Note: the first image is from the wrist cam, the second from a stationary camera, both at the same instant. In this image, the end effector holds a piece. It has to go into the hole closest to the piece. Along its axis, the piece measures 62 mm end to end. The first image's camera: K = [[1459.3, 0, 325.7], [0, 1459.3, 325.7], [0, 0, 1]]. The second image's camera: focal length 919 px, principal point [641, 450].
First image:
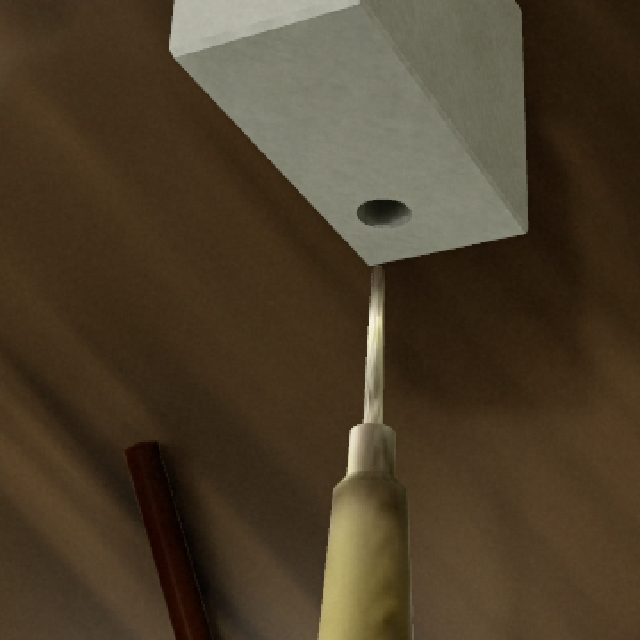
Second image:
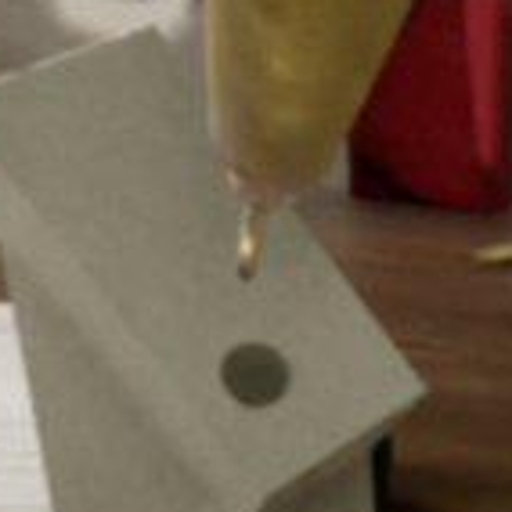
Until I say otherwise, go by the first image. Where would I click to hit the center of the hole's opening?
[384, 214]

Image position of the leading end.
[378, 264]

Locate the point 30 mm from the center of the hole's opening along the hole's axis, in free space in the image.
[377, 502]

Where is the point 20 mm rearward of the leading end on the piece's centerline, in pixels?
[372, 467]

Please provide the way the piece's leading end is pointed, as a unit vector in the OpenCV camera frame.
[0.04, -0.90, 0.43]

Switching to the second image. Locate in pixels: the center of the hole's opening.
[256, 374]

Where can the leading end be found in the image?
[245, 275]

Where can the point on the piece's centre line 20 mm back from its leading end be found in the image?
[271, 157]

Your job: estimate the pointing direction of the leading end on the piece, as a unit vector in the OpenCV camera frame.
[-0.45, 0.18, 0.88]

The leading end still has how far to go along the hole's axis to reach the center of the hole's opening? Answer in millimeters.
8.8 mm

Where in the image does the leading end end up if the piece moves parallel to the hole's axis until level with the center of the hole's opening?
[237, 312]

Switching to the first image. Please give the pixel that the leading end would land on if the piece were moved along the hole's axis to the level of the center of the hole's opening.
[380, 183]

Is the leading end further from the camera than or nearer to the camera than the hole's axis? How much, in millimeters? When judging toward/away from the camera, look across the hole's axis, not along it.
5.5 mm nearer

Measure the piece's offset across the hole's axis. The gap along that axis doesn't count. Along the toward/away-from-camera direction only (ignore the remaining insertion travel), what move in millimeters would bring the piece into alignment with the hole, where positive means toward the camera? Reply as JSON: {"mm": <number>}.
{"mm": -5.5}

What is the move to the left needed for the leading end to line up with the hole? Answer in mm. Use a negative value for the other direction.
-0.4

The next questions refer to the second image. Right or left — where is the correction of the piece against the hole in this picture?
Right
